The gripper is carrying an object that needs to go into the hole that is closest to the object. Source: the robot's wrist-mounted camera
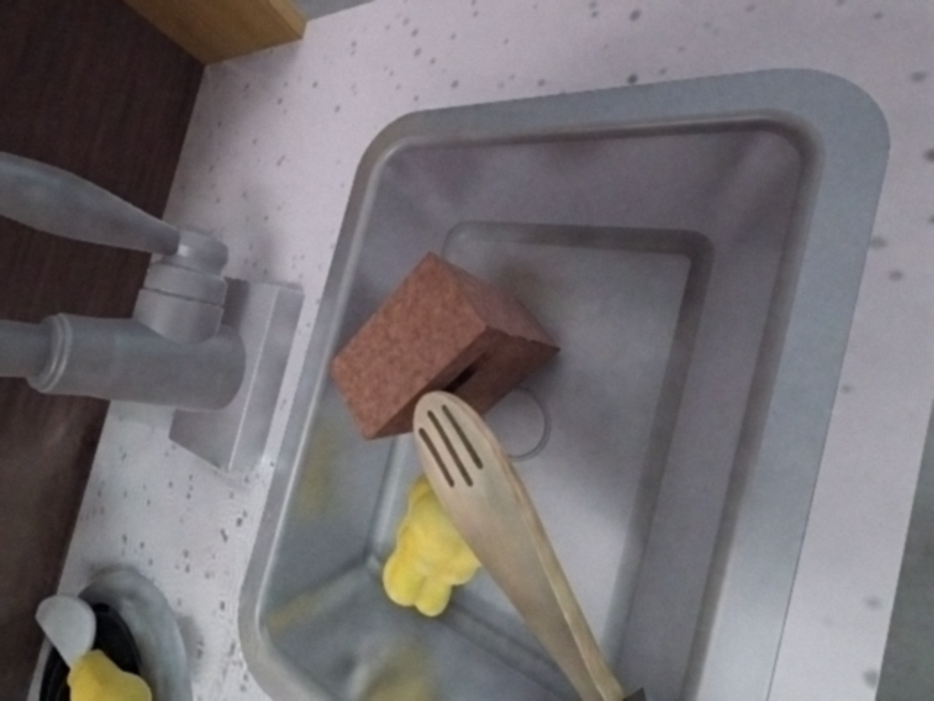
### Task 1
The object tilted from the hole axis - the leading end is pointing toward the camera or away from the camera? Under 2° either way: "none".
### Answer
none

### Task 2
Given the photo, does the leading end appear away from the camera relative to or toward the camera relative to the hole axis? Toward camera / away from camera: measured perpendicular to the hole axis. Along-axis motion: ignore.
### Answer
toward

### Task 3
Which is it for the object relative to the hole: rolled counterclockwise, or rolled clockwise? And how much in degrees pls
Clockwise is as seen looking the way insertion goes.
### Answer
counterclockwise, 15°

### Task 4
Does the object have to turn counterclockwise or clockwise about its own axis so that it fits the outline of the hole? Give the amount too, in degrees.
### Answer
clockwise, 15°

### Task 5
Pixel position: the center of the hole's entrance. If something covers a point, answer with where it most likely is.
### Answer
(456, 384)

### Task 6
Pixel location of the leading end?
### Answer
(422, 397)

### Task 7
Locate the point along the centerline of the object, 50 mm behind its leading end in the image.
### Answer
(507, 538)

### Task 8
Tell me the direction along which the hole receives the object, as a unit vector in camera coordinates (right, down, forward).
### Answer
[-0.53, -0.76, 0.37]

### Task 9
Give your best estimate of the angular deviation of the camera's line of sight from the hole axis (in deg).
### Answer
72°

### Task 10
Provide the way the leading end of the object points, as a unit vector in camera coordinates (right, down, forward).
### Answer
[-0.53, -0.77, 0.36]

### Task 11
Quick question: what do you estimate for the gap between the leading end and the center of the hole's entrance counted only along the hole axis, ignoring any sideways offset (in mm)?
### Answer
2 mm

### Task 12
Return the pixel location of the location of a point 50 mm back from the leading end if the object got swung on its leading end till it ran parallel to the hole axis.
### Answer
(508, 538)
